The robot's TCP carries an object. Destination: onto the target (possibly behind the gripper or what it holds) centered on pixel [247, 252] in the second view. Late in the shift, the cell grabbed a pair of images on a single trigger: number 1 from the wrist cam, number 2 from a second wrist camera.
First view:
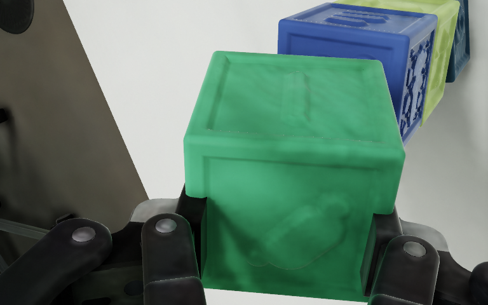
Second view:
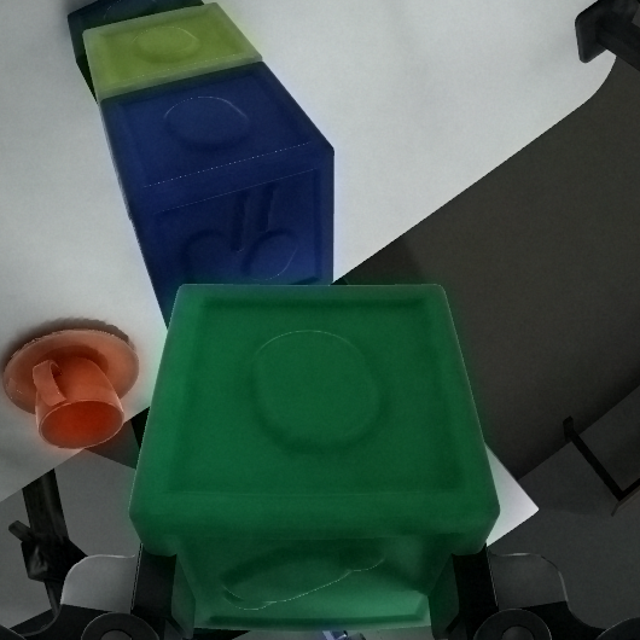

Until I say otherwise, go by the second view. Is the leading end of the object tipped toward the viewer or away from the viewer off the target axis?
away
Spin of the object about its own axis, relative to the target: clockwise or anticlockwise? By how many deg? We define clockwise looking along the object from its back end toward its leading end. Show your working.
Across its leading end, its midline runs from [193, 368] to [427, 368]
Matched to the target, that would run from [194, 372] to [428, 364]
So it's rolled about 3° clockwise
So: clockwise, 3°
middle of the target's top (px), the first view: [333, 92]
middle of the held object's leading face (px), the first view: [290, 125]
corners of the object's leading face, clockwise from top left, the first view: [213, 48], [382, 58], [358, 191], [214, 180]
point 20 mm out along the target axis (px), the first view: [314, 107]
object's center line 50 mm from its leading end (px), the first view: [286, 220]
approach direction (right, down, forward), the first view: [0.49, -0.36, 0.79]
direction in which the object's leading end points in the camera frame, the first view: [0.09, -0.56, 0.82]
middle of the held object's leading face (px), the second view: [310, 370]
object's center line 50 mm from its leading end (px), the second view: [313, 574]
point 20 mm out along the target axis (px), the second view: [275, 305]
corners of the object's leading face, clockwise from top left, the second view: [177, 279], [444, 280], [413, 435], [207, 435]
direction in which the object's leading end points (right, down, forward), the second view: [-0.04, -0.54, 0.84]
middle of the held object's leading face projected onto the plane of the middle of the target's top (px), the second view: [247, 253]
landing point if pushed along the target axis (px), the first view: [333, 92]
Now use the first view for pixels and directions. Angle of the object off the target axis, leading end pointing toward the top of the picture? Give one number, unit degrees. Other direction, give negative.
9
